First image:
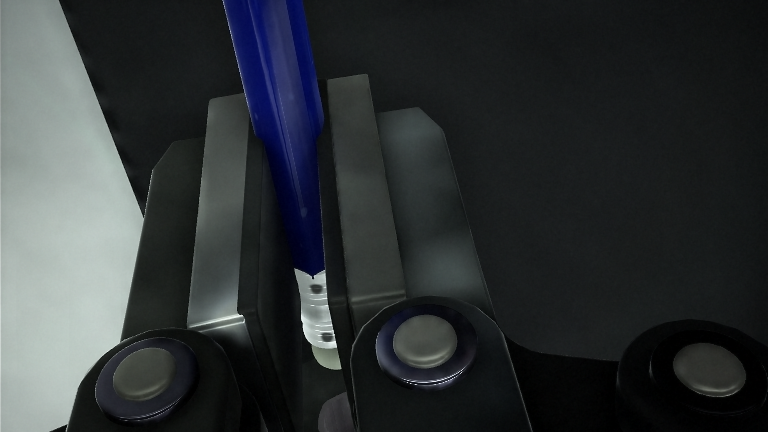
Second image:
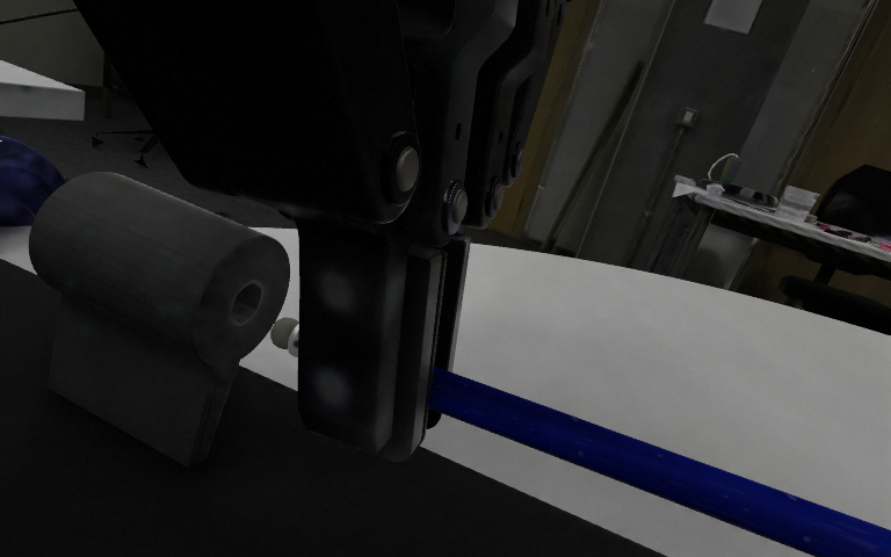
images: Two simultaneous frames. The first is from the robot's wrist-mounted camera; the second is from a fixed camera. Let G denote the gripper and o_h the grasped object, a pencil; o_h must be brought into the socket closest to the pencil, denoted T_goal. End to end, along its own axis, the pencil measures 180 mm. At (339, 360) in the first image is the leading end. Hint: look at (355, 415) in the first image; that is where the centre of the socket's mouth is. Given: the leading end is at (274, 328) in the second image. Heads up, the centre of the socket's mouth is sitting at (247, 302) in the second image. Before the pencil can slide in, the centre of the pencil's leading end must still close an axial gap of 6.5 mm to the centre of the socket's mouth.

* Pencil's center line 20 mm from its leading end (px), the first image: (313, 235)
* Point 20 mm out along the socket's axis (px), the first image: (329, 288)
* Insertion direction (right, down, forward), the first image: [0.13, 0.84, 0.52]
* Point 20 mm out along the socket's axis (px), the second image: (334, 343)
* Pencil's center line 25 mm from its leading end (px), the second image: (389, 371)
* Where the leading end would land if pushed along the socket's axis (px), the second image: (247, 316)
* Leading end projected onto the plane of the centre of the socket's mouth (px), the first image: (347, 398)
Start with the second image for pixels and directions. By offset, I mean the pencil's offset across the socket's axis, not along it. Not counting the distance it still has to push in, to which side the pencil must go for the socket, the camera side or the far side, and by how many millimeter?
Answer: To the camera side, 2.4 mm.
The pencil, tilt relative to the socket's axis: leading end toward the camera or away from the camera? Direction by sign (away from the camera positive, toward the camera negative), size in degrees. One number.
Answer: 2.9
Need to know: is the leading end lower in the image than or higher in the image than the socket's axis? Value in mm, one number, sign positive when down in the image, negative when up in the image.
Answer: 2.3
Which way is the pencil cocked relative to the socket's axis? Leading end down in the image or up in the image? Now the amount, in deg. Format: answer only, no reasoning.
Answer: Down, 4.0 degrees
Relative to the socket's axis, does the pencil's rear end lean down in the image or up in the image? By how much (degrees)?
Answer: Up, 4.0 degrees
